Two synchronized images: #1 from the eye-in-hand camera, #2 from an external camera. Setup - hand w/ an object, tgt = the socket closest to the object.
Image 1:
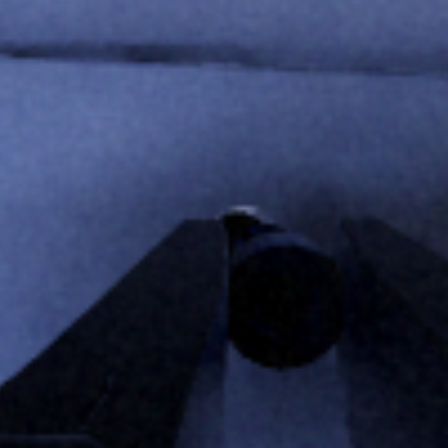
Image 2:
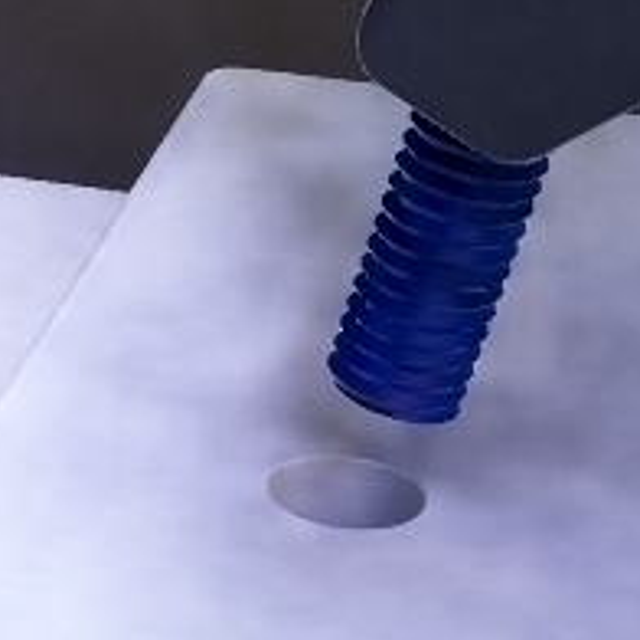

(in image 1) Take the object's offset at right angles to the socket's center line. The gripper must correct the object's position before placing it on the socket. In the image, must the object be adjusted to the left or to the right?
To the left
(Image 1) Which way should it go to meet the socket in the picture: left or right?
Left
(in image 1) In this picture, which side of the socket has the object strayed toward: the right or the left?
It has strayed toward the right.
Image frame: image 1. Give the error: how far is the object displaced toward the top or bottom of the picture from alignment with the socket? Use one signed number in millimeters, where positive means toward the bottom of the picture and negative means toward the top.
+2 mm
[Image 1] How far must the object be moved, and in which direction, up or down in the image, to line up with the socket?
2 mm up
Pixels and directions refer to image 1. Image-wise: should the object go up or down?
Up
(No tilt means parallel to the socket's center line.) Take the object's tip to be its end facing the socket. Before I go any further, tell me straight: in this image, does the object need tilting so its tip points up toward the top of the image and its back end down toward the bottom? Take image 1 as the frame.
No
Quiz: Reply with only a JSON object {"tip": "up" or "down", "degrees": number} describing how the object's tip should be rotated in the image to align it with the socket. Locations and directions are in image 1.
{"tip": "down", "degrees": 11}
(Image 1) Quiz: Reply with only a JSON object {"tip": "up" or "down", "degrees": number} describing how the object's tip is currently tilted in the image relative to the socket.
{"tip": "up", "degrees": 11}
